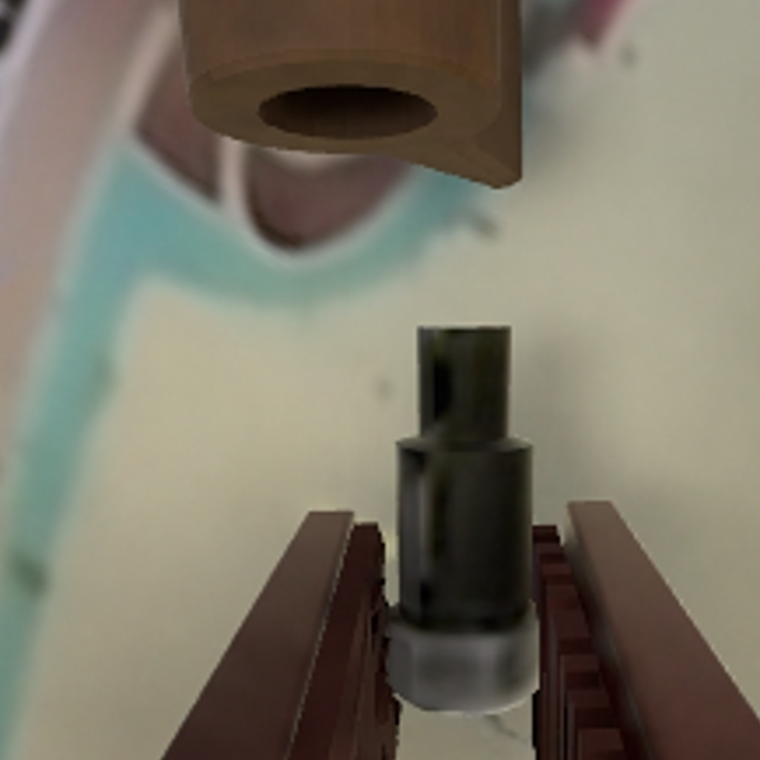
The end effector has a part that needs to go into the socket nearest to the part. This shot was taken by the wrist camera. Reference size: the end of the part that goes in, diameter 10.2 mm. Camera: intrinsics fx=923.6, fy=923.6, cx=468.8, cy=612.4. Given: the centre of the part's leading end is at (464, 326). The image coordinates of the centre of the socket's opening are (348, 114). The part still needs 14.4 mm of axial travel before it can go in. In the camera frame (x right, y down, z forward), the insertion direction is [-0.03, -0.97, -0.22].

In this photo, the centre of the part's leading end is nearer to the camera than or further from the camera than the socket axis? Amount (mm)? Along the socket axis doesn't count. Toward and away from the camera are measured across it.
nearer, 2.2 mm
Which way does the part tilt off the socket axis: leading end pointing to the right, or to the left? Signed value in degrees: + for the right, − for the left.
1
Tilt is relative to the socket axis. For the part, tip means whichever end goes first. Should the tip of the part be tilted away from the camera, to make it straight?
Yes
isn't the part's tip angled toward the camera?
yes
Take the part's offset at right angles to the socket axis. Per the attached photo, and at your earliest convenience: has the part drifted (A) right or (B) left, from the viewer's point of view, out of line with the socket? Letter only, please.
A
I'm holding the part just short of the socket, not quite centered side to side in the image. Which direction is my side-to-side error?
Rightward.
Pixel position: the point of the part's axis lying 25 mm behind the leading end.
(465, 655)
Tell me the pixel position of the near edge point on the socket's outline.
(341, 84)
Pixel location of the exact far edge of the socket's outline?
(353, 139)
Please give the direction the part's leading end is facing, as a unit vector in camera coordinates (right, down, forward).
[0.00, -0.95, -0.32]
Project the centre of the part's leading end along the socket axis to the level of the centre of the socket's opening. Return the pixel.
(457, 103)
